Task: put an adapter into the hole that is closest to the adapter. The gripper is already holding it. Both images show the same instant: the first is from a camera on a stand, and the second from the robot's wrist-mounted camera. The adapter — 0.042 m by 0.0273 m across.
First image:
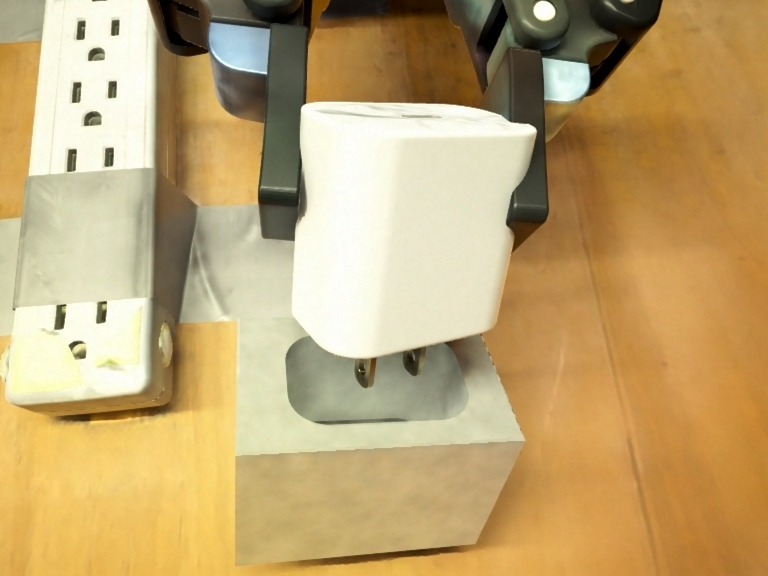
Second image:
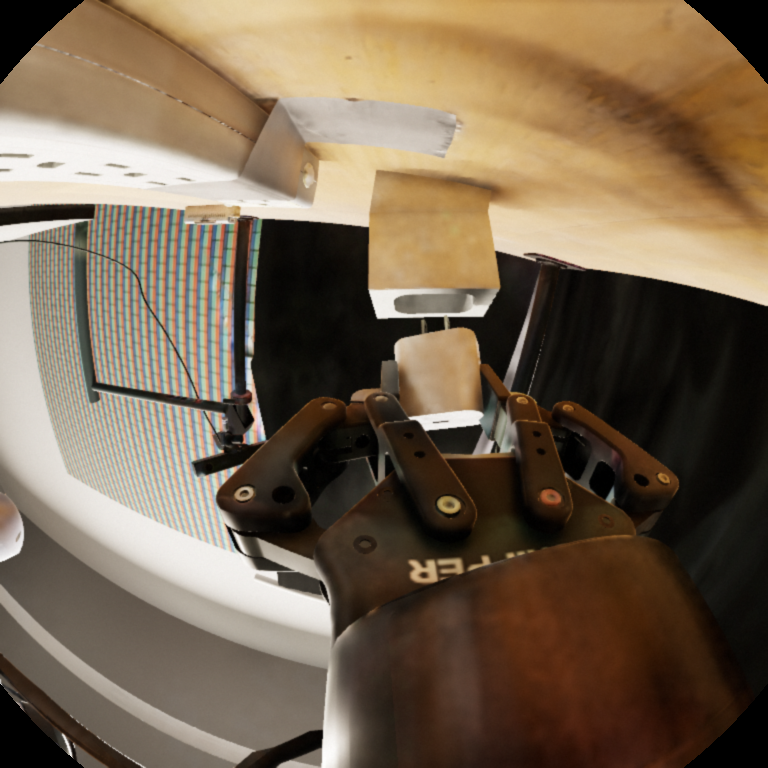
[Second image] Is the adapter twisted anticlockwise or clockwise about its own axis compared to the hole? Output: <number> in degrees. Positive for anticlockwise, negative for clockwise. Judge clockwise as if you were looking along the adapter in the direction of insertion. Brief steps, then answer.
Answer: Across its leading end, its midline runs from (422, 321) to (447, 316)
Matched to the hole, that would run from (422, 319) to (448, 318)
So it's rolled about 19° anticlockwise
Answer: 19
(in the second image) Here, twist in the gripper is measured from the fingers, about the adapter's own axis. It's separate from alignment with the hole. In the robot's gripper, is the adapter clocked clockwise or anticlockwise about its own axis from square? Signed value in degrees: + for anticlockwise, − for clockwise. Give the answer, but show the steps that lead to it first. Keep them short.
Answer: Across its leading end, its midline runs from (422, 321) to (447, 316)
Square in the fingers, that would run from (422, 318) to (447, 319)
So it's rolled about 25° anticlockwise
Answer: 25
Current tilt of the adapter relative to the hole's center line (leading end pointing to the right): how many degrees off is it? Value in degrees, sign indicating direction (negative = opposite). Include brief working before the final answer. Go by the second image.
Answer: Leading end at (435, 318)
50 mm back along its center line: (440, 406)
If it were straight, that would be at (438, 411)
The difference has a component of 1.7 px to the right
At about 2.0 px/mm, that's 1.7 / 2.0 = 0.8 mm
Its tail end leans asin(0.8 / 50) = 1° that way, so its leading end points to the left
Answer: -1
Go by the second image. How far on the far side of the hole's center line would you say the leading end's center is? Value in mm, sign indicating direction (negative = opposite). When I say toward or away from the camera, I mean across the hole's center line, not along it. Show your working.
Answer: The second image: leading end at (435, 318), hole at (434, 304)
The first image: leading end at (387, 378), hole at (377, 374)
Let g be the gap along the axis, d the offset away from the second image's camera, and s the offset to the right in the second image
s ≈ -0.1 mm
In the second image it looks 7.9 mm out along the axis: 0.93 g + 0.37 d = 7.9
In the first image it looks -0.2 mm out along the axis: 0.69 g - 0.67 d + 0.29 s = -0.2
Solving: g = 6.0 mm, d = 6.4 mm
Answer: 6.4
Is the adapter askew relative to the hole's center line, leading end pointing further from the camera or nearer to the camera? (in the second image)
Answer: further
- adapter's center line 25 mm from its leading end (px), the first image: (400, 277)
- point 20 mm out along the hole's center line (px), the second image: (436, 340)
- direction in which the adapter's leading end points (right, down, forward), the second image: [0.01, -0.93, 0.38]
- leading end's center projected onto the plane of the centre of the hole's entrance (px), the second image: (434, 308)
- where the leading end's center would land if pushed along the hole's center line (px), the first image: (383, 395)
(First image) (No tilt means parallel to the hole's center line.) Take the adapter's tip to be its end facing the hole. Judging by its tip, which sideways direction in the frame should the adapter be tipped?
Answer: Left
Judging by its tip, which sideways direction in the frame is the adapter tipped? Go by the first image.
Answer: Right
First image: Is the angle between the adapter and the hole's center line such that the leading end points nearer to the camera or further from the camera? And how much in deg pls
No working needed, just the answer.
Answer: nearer, 13°
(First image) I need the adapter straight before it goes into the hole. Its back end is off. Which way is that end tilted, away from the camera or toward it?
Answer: Away from the camera.
